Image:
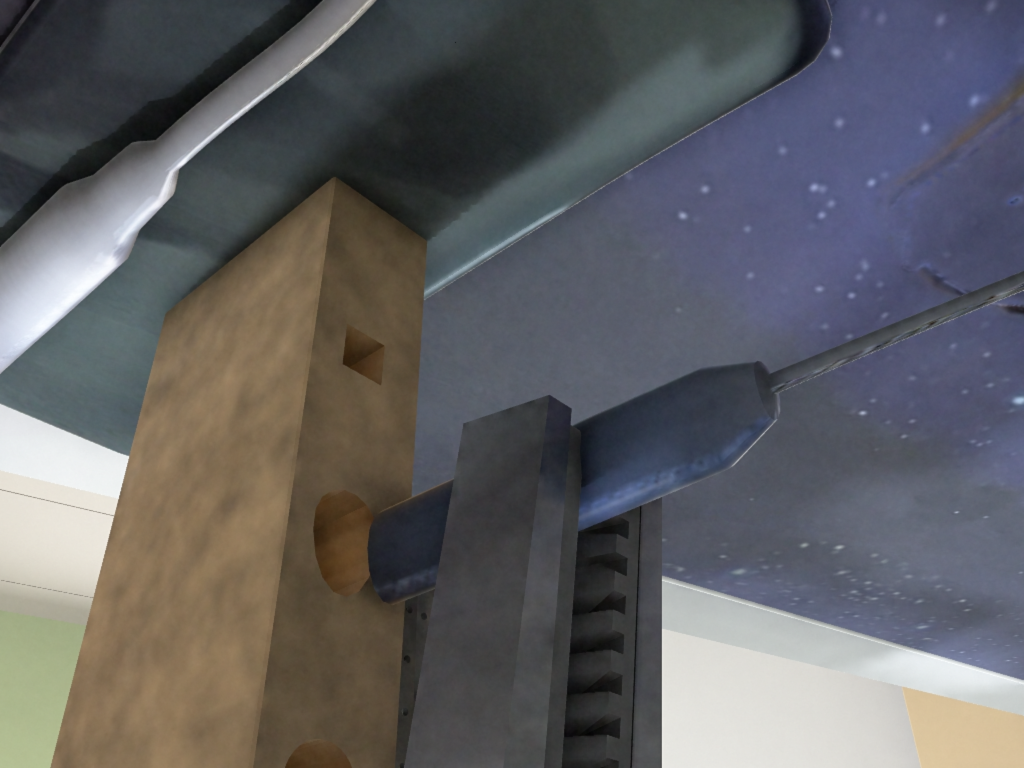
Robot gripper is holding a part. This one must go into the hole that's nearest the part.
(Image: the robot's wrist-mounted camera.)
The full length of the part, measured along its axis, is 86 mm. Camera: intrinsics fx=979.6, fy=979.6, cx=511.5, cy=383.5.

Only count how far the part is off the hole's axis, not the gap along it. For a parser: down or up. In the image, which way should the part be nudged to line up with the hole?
up
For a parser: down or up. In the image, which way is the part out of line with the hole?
down
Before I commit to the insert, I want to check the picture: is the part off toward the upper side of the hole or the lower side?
It's off toward the lower side in the picture.
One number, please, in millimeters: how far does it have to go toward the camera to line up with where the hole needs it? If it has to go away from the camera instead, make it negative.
+5 mm
